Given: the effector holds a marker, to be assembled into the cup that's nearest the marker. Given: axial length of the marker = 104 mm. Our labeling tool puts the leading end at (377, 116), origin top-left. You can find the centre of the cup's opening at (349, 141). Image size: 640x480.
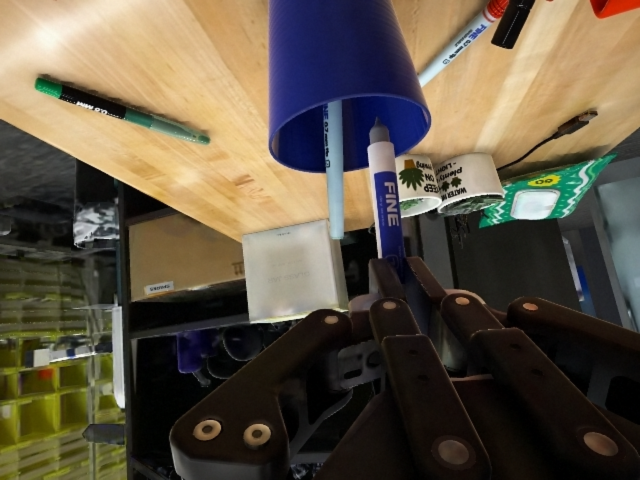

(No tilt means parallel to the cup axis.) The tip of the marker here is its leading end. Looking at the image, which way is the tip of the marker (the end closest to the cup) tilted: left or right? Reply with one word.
right
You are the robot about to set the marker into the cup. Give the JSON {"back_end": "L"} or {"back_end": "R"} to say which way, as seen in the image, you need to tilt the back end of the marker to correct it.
{"back_end": "R"}
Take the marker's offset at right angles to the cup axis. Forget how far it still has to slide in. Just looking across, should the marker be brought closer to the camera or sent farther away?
farther away
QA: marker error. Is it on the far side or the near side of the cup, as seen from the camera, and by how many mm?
Near side, 18.8 mm
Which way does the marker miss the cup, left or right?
right
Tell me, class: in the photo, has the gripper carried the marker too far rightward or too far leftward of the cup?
It has carried it too far rightward.
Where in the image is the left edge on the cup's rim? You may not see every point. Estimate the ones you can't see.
(274, 156)
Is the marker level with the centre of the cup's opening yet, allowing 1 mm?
Yes
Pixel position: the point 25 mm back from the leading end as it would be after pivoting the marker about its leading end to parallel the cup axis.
(386, 167)
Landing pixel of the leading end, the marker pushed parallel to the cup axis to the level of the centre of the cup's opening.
(377, 116)
